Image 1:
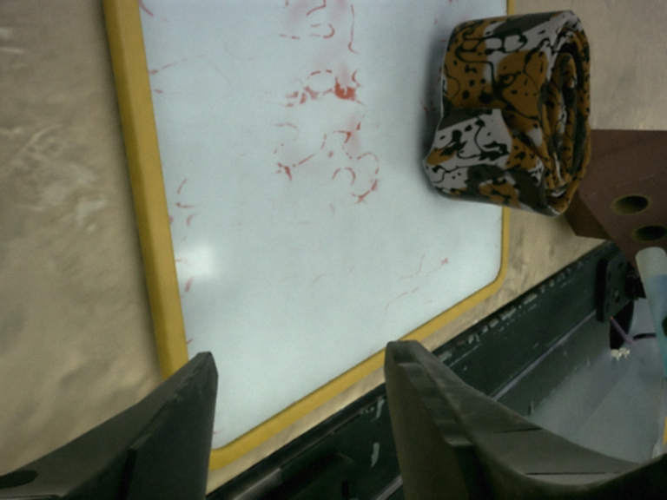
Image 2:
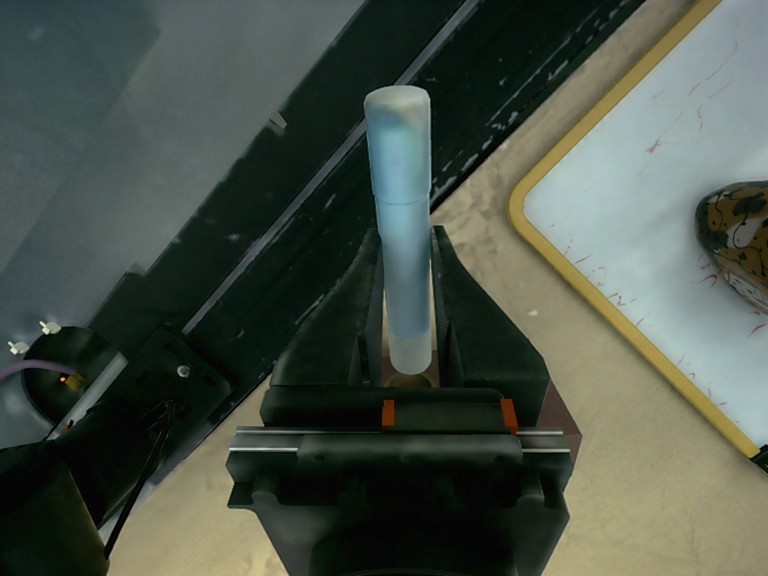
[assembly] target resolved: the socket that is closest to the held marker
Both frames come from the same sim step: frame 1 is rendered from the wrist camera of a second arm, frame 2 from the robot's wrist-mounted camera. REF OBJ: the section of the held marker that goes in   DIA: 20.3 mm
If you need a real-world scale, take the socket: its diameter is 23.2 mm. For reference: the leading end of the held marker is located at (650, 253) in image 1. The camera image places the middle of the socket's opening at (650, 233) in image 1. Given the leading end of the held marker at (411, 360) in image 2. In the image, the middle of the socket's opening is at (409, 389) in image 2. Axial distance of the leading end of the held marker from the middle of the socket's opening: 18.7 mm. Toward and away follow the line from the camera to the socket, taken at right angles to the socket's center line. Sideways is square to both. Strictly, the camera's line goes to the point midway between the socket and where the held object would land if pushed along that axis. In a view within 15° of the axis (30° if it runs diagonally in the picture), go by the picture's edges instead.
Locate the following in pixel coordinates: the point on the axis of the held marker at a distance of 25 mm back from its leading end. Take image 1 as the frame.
(657, 281)
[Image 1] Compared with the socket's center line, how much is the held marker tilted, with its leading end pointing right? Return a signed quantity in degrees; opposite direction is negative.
-4
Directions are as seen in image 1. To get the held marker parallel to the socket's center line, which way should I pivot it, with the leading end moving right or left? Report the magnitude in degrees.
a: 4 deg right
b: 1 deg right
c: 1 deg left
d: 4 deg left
a
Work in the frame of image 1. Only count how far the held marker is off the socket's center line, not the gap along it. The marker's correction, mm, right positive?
2.5 mm
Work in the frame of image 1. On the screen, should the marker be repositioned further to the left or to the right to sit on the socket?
It should be repositioned further to the right.
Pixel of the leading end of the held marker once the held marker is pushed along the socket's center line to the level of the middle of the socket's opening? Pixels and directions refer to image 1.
(646, 232)
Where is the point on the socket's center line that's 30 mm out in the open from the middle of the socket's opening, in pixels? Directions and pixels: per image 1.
(656, 266)
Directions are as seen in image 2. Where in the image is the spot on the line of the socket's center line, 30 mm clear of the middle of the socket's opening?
(405, 347)
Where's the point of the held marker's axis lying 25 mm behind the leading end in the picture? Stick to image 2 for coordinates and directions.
(409, 324)
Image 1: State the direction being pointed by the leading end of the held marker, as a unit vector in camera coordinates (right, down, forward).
[0.07, -0.83, 0.55]
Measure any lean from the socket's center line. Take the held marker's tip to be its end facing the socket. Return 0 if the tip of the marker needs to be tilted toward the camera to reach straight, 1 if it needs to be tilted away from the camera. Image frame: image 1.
0
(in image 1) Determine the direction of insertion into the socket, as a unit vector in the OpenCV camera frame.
[0.11, -0.86, 0.49]
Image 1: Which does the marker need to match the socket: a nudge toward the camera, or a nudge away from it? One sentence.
It needs a nudge away from the camera.
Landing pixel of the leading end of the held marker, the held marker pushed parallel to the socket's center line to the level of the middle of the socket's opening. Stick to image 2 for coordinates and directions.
(413, 385)
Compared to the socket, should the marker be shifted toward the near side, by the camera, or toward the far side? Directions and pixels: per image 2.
Toward the near side, 2.2 mm.
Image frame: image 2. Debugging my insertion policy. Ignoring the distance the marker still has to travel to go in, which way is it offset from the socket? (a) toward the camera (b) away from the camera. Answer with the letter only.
b
